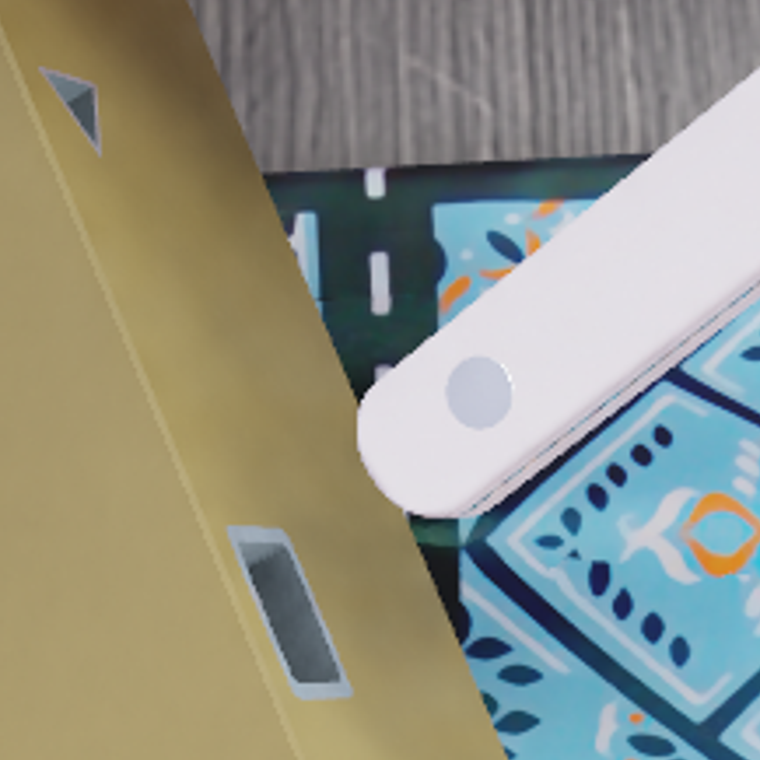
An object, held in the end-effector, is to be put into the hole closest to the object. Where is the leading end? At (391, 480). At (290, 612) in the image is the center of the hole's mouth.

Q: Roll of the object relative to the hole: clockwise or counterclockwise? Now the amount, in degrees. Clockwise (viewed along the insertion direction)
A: Counterclockwise, 3.3°
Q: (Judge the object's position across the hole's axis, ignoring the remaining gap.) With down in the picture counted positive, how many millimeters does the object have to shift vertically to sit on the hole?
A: 5.3 mm
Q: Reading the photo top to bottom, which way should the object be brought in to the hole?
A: Toward the bottom
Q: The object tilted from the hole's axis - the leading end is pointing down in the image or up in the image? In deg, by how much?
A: Down, 9.2°
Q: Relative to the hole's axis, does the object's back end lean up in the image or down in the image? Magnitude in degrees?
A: Up, 9.2°
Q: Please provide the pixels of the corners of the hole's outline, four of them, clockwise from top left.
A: (235, 540), (286, 543), (343, 682), (294, 683)
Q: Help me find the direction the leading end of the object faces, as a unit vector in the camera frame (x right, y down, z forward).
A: [-0.75, 0.54, 0.37]
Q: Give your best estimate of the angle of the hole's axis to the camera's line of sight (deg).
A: 64.5°
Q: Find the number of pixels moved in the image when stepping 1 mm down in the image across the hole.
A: 12.5
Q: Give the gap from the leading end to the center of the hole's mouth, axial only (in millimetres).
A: 14.1 mm
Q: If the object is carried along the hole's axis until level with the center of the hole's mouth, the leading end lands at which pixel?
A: (248, 558)
